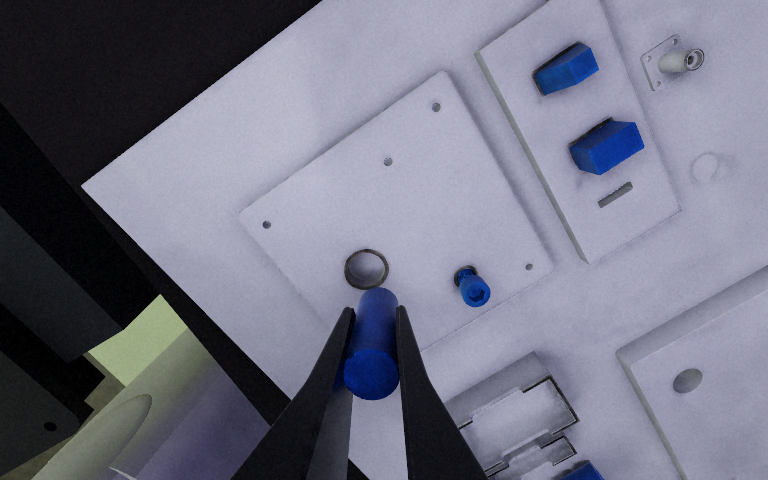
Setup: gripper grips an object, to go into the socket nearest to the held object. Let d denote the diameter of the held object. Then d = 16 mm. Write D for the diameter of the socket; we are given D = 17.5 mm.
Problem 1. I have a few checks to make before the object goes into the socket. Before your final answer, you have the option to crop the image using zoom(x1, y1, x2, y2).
zoom(260, 190, 480, 410)
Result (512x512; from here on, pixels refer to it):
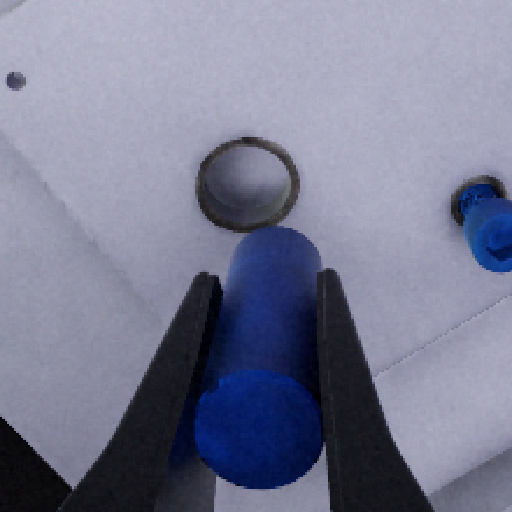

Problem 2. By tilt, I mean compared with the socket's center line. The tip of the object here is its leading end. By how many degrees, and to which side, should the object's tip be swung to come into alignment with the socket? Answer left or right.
6 degrees, left

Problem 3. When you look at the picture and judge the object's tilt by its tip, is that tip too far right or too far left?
The tip is too far right.

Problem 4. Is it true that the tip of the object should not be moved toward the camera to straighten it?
No

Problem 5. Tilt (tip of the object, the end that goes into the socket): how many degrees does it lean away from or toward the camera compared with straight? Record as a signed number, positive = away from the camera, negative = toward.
6°

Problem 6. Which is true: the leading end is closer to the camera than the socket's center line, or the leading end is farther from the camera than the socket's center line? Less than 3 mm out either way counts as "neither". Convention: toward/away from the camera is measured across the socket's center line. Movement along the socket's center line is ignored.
neither

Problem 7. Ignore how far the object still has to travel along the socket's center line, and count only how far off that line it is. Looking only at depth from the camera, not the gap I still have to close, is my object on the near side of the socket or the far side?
It's on the far side.

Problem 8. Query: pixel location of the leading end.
(276, 269)

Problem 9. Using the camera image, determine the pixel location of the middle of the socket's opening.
(247, 186)

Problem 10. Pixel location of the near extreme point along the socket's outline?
(243, 146)

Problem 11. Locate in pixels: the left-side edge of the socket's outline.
(204, 191)

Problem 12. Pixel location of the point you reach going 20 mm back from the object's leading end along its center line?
(270, 322)

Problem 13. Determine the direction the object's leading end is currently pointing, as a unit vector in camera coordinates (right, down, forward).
[0.03, -0.23, 0.97]

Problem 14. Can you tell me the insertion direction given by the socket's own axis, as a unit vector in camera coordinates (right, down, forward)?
[-0.08, -0.33, 0.94]

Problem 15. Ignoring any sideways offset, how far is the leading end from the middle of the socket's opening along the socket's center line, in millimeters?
33.2 mm

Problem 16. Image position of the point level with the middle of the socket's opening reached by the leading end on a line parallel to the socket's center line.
(266, 190)

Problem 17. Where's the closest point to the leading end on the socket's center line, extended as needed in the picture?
(254, 265)
